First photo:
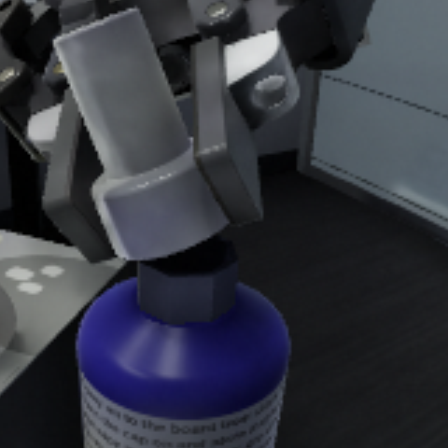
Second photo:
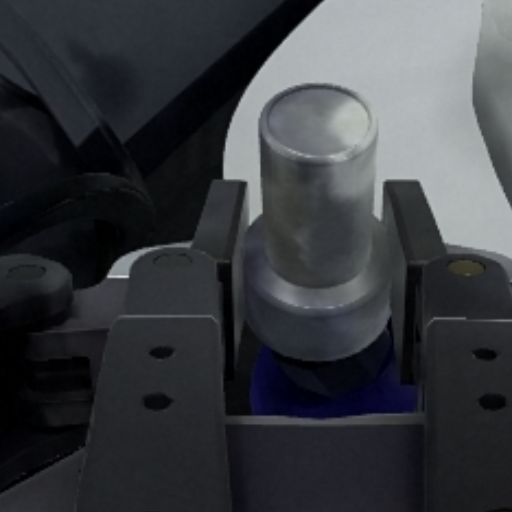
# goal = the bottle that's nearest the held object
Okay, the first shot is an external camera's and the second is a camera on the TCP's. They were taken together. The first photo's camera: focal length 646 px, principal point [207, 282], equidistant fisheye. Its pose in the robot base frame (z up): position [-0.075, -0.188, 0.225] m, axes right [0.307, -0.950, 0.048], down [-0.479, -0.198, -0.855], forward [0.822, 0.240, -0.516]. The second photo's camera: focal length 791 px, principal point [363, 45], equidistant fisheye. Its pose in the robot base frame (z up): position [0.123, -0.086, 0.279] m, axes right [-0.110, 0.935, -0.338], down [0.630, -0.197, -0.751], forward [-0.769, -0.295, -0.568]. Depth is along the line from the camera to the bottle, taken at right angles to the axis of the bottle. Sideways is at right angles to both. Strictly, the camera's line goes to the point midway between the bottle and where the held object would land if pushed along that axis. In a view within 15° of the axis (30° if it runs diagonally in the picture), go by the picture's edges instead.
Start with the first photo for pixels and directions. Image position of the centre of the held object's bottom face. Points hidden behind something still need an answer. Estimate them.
[176, 226]

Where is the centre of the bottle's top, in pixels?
[187, 251]

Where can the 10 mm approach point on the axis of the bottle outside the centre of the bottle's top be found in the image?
[188, 209]

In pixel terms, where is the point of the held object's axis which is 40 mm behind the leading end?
[106, 51]

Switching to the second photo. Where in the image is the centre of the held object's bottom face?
[317, 298]

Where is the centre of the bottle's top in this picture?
[317, 319]

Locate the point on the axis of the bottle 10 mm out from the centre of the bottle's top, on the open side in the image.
[296, 292]

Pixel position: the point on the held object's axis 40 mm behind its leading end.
[318, 148]

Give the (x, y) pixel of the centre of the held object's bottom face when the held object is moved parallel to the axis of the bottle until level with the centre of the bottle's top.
[328, 315]

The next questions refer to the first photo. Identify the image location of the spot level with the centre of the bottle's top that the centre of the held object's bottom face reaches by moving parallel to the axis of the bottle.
[175, 250]
